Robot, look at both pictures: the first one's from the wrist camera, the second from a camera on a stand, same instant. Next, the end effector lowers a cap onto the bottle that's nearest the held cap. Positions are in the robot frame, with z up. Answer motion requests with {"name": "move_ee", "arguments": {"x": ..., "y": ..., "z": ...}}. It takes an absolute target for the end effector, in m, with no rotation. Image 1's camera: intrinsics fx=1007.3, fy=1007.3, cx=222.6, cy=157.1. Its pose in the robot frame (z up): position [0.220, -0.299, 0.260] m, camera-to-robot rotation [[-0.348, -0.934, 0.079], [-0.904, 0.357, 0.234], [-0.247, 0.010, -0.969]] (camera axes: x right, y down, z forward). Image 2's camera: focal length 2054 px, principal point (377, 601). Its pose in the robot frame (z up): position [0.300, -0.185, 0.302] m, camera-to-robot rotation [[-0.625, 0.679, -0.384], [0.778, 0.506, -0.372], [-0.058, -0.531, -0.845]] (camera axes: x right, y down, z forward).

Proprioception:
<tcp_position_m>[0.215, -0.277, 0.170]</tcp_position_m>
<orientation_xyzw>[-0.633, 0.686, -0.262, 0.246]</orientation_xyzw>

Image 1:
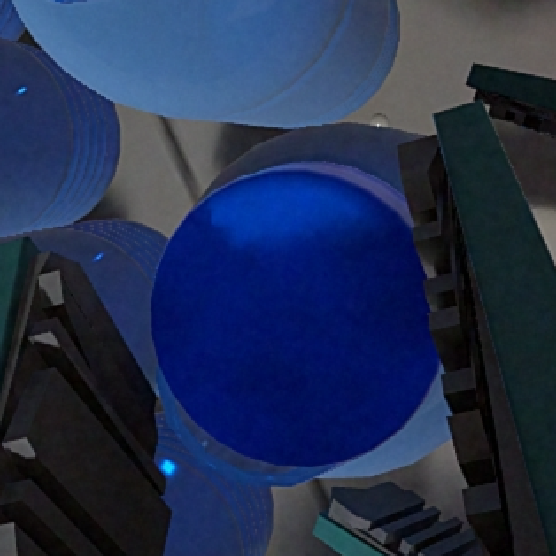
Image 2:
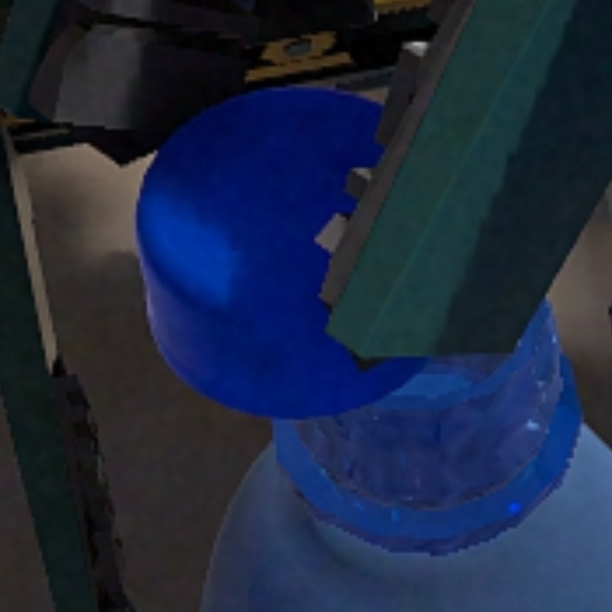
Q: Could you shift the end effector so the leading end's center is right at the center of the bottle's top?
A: {"name": "move_ee", "arguments": {"x": 0.209, "y": -0.268, "z": 0.168}}
